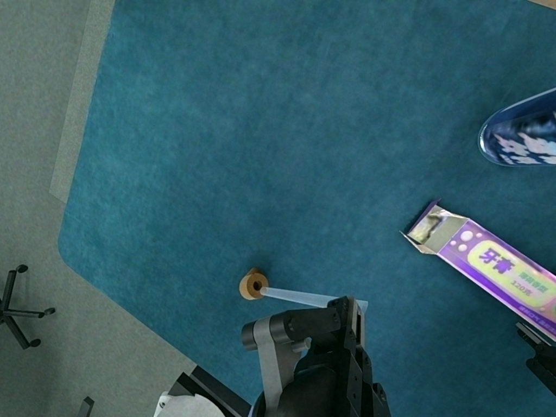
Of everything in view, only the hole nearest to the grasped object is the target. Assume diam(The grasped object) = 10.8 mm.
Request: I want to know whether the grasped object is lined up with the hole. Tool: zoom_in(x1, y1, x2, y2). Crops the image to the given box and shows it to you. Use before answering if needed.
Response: zoom_in(210, 240, 310, 340)
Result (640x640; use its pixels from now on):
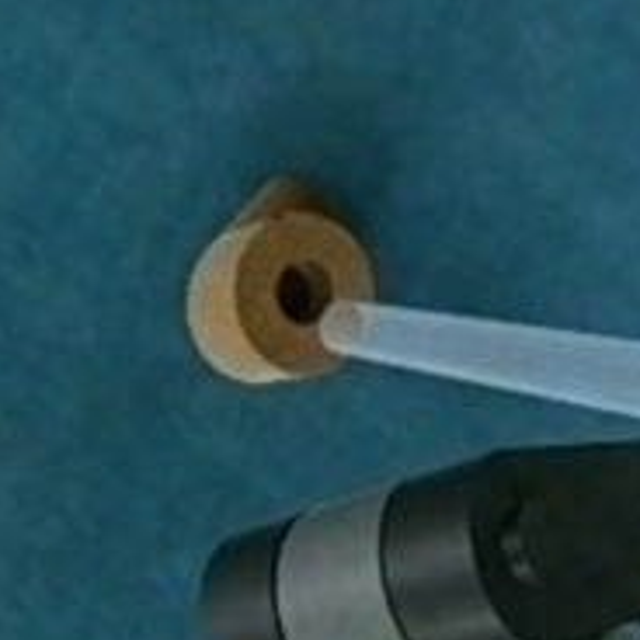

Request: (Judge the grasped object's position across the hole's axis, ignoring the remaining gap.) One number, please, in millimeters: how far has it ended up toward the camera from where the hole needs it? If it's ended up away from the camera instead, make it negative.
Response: -2.6 mm

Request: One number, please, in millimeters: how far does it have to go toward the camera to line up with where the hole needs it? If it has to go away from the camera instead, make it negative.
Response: +2.6 mm

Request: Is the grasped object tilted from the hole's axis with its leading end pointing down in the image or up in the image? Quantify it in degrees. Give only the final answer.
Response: up, 8°

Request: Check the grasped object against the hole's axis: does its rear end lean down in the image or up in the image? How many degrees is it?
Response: down, 8°

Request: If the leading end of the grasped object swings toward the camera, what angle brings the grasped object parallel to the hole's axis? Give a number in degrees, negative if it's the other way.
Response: +3

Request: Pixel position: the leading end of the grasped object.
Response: [341, 326]

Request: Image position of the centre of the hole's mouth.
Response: [305, 291]

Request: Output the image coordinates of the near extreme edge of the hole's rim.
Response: [276, 297]

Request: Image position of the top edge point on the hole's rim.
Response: [299, 258]

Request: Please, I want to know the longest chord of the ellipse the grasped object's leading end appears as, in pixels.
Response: 53 px

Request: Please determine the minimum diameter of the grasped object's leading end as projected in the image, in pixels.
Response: 45 px

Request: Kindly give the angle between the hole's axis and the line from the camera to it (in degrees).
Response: 26°

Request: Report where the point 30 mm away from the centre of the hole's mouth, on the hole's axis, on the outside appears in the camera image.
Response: [366, 277]

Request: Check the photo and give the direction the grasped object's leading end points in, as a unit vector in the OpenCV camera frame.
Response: [-0.47, 0.23, 0.85]

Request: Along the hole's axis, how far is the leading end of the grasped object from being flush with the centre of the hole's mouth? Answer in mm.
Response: 10.1 mm

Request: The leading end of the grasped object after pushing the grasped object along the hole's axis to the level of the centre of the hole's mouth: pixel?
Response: [321, 329]
